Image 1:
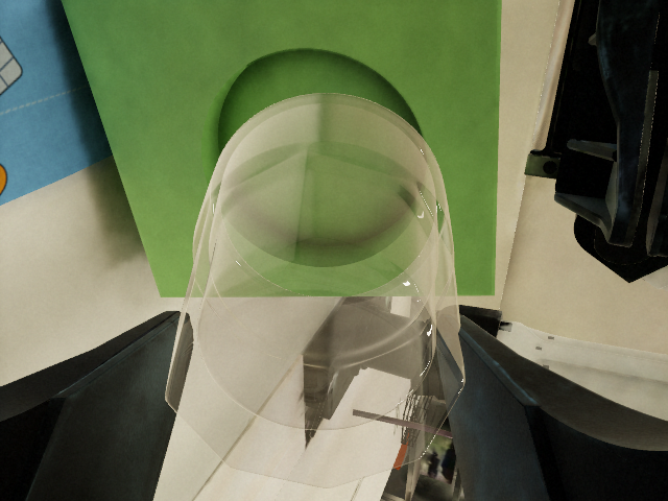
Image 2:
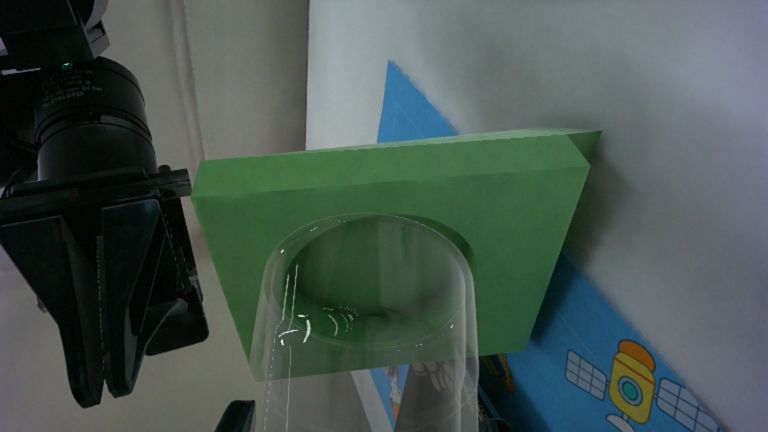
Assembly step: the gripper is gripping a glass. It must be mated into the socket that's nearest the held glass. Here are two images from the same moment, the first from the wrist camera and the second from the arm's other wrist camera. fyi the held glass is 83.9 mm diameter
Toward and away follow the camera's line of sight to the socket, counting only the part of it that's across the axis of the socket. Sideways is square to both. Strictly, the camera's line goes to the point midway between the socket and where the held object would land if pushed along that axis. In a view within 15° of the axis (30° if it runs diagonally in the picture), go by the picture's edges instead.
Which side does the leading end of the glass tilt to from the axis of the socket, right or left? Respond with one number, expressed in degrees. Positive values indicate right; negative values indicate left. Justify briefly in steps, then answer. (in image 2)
Leading end at [368, 290]
50 mm back along its center line: [362, 408]
If it were straight, that would be at [384, 408]
The difference has a component of 21.5 px left
At about 3.07 px/mm, that's 21.5 / 3.07 = 7.0 mm
Its tail end leans asin(7.0 / 50) = 8° that way, so its leading end points right
Answer: 8

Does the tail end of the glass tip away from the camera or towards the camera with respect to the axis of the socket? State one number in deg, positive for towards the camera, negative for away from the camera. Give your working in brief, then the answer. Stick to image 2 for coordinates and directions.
Leading end at [368, 290]
50 mm back along its center line: [362, 408]
If it were straight, that would be at [384, 408]
The difference has a component of 2.8 px towards the camera
At about 1.45 px/mm, that's 2.8 / 1.45 = 1.9 mm
Its tail end leans asin(1.9 / 50) = 2° that way, so its leading end points away from the camera
Answer: 2

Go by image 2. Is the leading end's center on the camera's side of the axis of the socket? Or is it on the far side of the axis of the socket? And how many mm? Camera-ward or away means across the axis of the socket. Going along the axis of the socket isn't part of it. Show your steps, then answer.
Image 2: leading end at [368, 290], socket at [382, 286]
Image 1: leading end at [327, 208], socket at [310, 169]
Let g be the gap along the axis, d the offset away from image 2's camera, and s the offset to the right in image 2
s ≈ -5.9 mm
In image 2 it looks 0.5 mm out along the axis: 0.77 g + 0.63 d + 0.01 s = 0.5
In image 1 it looks 9.3 mm out along the axis: 0.41 g - 0.69 d + 0.6 s = 9.3
Solving: g = 10.7 mm, d = -12.2 mm
Answer: 12.2 mm to the camera's side
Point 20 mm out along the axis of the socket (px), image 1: [298, 190]
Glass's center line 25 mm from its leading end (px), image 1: [324, 243]
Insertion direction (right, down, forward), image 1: [0.17, -0.49, 0.85]
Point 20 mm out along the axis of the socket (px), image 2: [388, 324]
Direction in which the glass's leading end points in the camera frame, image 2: [0.01, -0.65, 0.76]
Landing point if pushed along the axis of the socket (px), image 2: [365, 270]
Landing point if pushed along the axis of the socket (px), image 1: [332, 196]
